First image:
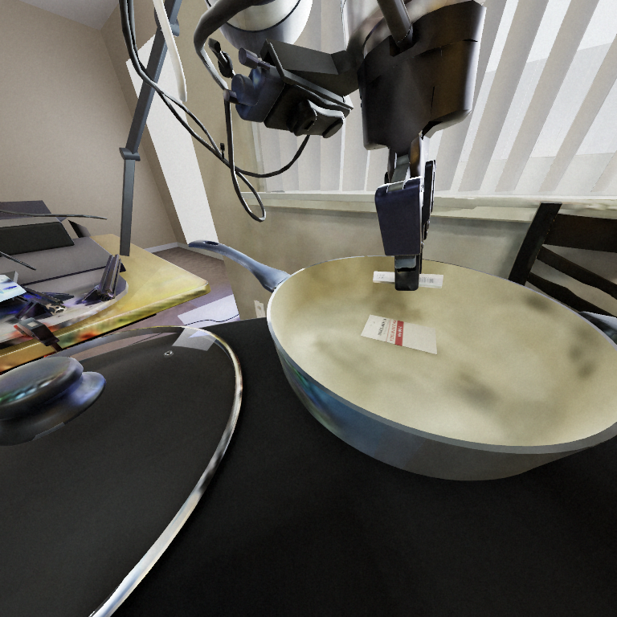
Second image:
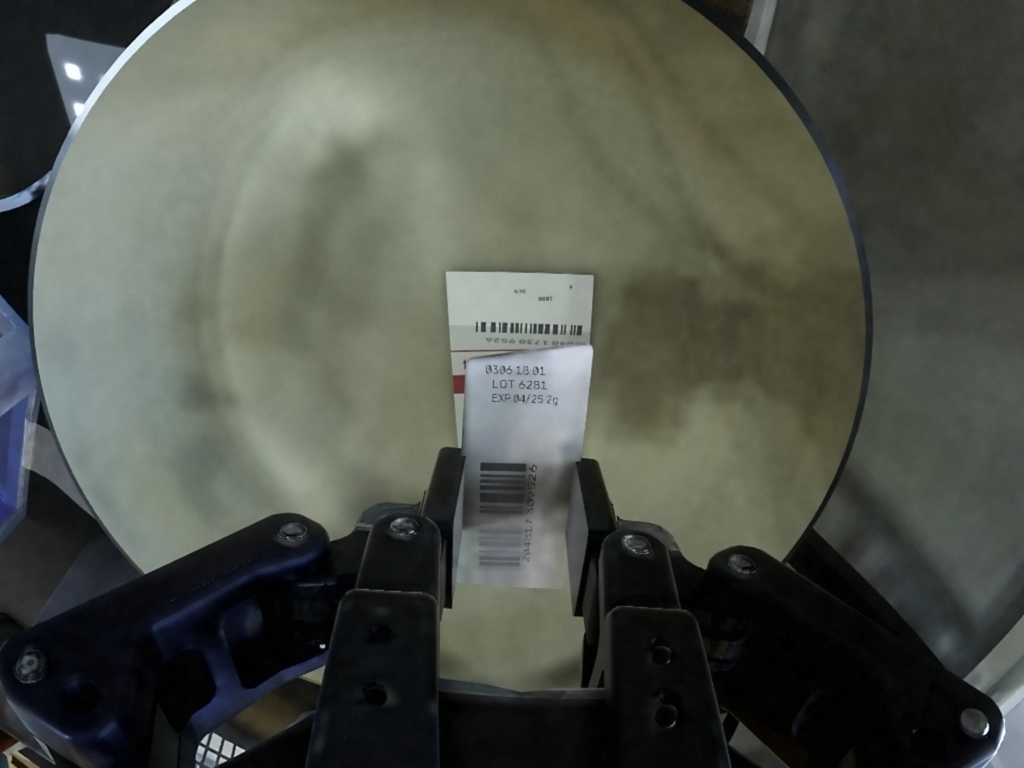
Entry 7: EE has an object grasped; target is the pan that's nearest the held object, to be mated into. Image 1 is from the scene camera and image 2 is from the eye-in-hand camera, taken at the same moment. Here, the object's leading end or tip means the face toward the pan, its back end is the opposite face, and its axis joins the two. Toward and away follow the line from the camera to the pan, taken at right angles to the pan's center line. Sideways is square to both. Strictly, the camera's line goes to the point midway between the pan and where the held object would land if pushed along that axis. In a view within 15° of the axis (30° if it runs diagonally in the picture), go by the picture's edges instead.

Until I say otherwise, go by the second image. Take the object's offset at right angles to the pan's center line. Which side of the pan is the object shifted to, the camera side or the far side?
The camera side, 7.8 mm.
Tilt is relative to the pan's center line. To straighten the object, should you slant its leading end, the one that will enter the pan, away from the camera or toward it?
toward
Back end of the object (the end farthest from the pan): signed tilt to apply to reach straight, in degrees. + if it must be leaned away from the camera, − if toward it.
6°
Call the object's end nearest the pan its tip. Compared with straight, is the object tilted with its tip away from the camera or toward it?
It's tilted with its tip away from the camera.
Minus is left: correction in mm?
-27.7 mm
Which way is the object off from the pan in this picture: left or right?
right
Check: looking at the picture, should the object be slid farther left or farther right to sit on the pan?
Farther left
